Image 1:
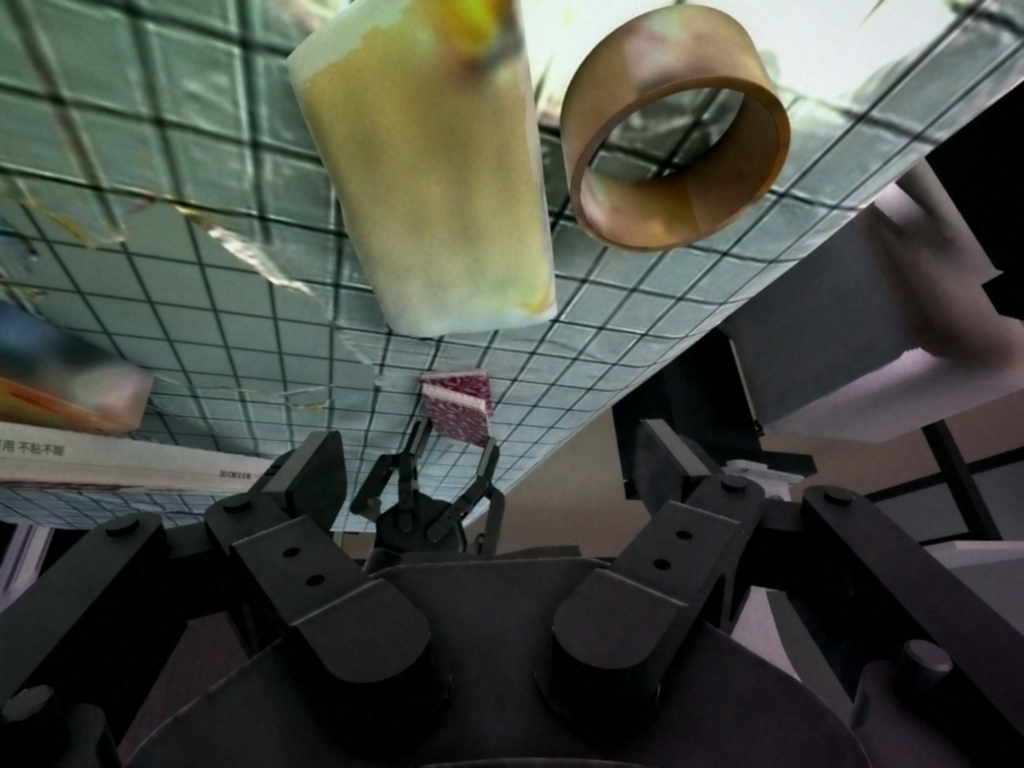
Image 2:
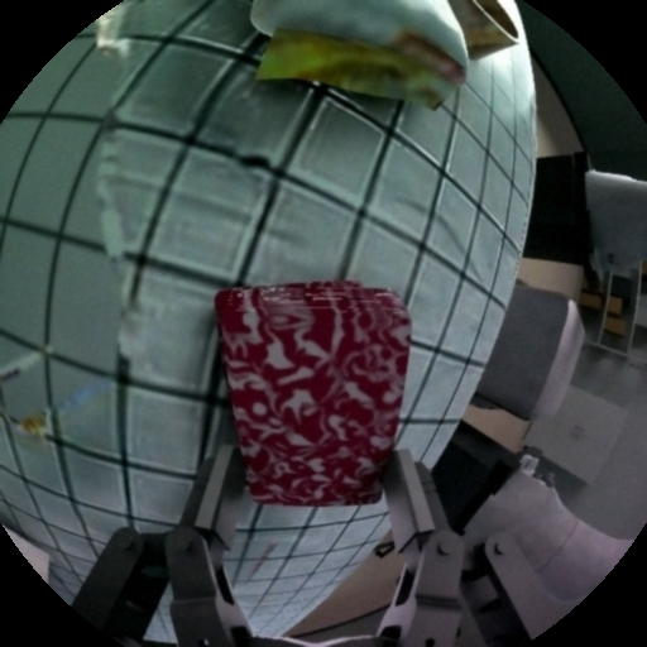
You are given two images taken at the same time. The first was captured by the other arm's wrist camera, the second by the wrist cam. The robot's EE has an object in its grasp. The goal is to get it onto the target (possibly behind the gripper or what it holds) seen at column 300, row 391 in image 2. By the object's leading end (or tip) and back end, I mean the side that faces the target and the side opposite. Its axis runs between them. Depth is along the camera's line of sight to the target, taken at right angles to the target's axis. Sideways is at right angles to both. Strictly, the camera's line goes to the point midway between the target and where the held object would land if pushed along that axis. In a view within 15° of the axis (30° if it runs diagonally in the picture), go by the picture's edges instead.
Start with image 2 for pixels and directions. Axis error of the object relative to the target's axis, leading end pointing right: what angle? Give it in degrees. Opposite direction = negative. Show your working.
Leading end at x=313, y=409
10 mm back along its center line: x=312, y=425
If it were straight, that would be at x=323, y=424
The difference has a component of 9.3 px left
At about 2.96 px/mm, that's 9.3 / 2.96 = 3.1 mm
Its back end leans asin(3.1 / 10) = 18° that way, so its leading end points right
Answer: 18
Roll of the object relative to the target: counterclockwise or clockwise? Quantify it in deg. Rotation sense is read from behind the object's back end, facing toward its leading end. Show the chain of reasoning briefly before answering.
Across its leading end, its midline runs from x=236, y=407 to x=390, y=406
Matched to the target, that would run from x=237, y=409 to x=390, y=404
So it's rolled about 2° clockwise
Answer: 2° clockwise
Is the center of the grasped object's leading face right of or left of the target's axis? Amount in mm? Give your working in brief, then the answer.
Leading end at x=313, y=409, target at x=300, y=391
Gap along the axis ≈ 14.1 mm
Pushed straight on, it lands at x=300, y=392
Its miss has a component of 0.5 px right
Scale that way ≈ 2.41 px/mm
Offset = 0.5 / 2.41 = 0.2 mm
Answer: 0.2 mm right
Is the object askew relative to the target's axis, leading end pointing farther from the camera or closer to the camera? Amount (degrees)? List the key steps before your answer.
Leading end at x=313, y=409
10 mm back along its center line: x=312, y=425
If it were straight, that would be at x=323, y=424
The difference has a component of 4.0 px closer to the camera
At about 2.19 px/mm, that's 4.0 / 2.19 = 1.8 mm
Its back end leans asin(1.8 / 10) = 10° that way, so its leading end points farther from the camera
Answer: 10° farther
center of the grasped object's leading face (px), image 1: x=459, y=413
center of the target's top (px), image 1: x=459, y=399
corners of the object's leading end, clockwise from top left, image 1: x=421, y=382, x=485, y=400, x=492, y=440, x=437, y=424
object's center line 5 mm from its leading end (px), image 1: x=457, y=418
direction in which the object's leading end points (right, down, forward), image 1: [0.31, -0.84, 0.45]
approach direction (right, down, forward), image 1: [-0.05, -0.88, 0.46]
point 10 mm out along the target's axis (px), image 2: x=308, y=403
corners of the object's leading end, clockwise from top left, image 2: x=223, y=289, x=399, y=288, x=377, y=483, x=252, y=484
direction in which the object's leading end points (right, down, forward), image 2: [-0.03, -0.24, 0.97]
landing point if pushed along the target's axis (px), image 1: x=459, y=399
